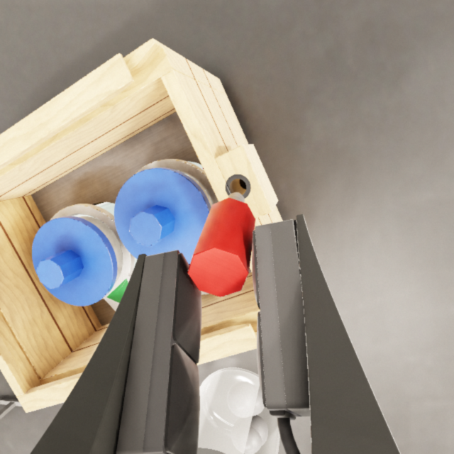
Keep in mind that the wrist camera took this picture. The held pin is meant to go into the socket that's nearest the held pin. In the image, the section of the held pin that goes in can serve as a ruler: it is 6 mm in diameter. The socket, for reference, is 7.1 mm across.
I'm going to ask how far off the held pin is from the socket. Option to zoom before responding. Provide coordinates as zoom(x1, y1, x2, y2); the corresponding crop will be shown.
zoom(180, 160, 280, 260)
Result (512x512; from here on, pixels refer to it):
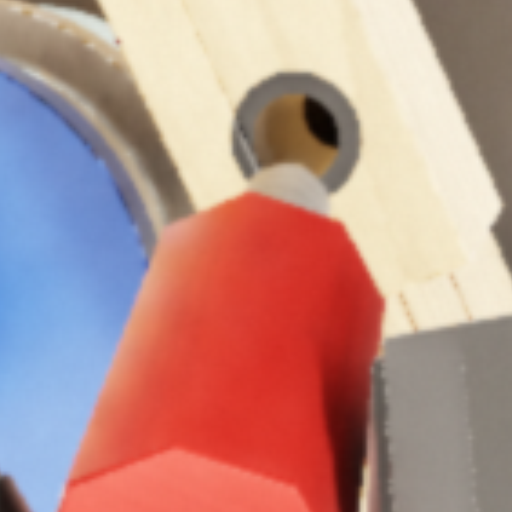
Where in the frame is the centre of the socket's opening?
(295, 138)
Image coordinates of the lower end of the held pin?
(292, 181)
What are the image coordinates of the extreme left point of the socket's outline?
(252, 137)
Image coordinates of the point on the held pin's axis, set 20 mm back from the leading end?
(257, 317)
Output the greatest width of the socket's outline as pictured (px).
90
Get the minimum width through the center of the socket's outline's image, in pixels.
85
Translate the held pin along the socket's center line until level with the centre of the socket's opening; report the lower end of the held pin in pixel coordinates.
(348, 139)
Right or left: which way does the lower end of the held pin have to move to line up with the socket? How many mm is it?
4.4 mm left
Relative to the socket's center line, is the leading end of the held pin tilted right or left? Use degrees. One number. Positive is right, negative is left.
-6
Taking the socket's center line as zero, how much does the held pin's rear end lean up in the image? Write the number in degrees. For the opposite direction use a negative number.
-15
